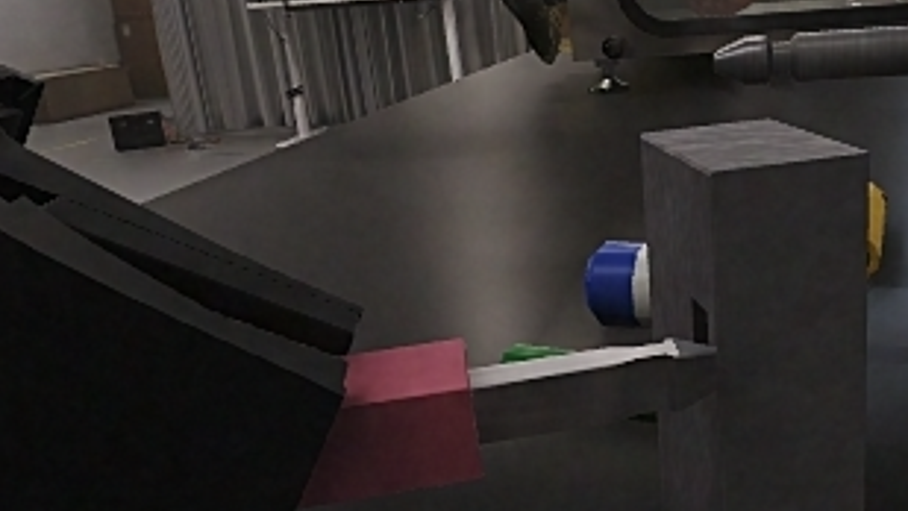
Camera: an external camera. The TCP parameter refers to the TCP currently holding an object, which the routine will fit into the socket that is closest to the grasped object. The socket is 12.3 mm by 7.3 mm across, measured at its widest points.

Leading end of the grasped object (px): (716,368)
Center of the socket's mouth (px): (700,341)
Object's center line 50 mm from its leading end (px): (367,424)
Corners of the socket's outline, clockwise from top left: (691,296), (707,311), (710,387), (694,369)
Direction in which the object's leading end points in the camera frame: [0.98, -0.14, 0.13]
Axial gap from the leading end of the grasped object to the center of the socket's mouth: 0.5 mm
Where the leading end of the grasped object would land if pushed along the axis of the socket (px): (720,367)
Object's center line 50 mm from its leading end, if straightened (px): (365,427)
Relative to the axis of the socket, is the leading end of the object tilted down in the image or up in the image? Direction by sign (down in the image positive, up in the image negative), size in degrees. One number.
0
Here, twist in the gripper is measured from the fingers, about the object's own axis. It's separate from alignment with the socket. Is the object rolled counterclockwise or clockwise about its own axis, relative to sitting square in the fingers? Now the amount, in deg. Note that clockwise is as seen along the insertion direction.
Clockwise, 14 degrees
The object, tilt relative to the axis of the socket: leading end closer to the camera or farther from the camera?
Closer
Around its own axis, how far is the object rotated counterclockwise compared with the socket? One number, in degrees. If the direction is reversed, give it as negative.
-13
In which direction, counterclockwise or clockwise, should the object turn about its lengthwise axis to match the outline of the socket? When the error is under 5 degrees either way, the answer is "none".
Counterclockwise
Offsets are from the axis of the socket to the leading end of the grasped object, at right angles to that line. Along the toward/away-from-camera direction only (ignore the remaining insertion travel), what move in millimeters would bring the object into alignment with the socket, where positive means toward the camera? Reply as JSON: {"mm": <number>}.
{"mm": -7.3}
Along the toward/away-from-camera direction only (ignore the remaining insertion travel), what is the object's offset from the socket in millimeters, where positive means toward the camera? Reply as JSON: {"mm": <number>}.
{"mm": 7.3}
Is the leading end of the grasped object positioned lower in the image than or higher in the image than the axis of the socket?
Lower
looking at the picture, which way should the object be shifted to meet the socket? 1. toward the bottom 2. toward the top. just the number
2
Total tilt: 3 degrees
